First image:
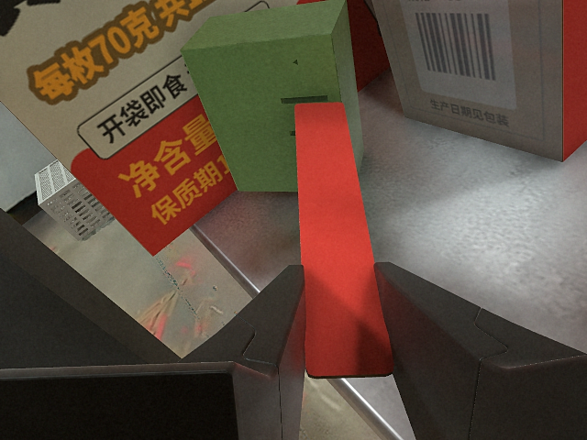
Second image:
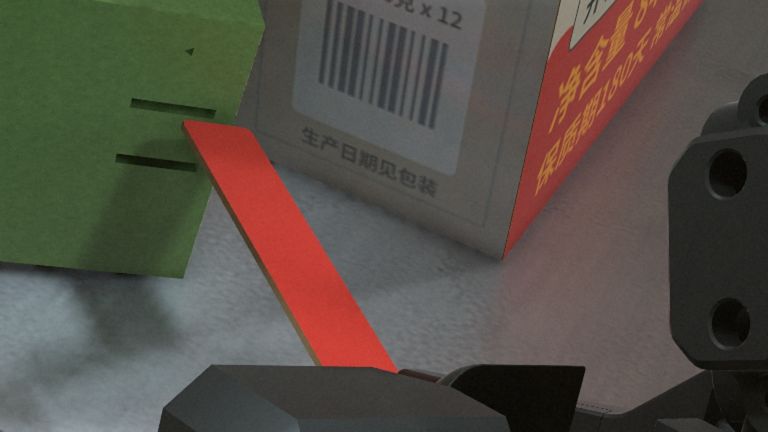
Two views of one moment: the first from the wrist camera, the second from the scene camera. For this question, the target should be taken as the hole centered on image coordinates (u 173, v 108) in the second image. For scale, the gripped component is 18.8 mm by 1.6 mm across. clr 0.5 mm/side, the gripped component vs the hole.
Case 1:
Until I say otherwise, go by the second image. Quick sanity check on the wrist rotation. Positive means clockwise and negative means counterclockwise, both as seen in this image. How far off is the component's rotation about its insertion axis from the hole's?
10.9°
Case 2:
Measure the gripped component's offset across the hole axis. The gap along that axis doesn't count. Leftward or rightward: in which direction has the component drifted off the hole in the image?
Rightward
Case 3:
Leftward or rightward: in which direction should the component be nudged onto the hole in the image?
Leftward
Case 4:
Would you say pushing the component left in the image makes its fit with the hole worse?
No
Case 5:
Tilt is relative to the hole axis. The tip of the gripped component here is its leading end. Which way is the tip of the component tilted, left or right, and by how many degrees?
Left, 13.2 degrees
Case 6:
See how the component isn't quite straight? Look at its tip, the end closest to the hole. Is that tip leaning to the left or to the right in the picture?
Left
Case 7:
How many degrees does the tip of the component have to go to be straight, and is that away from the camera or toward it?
8.1°, away from the camera
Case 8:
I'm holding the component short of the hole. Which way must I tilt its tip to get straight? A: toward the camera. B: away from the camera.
B
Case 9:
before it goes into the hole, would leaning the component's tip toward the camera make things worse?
yes
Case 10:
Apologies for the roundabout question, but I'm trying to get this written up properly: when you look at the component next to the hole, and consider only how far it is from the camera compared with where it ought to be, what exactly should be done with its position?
Move it closer to the camera
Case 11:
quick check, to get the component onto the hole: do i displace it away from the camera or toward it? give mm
toward the camera, 1.4 mm
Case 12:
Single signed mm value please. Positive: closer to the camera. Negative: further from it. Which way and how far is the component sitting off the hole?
-1.4
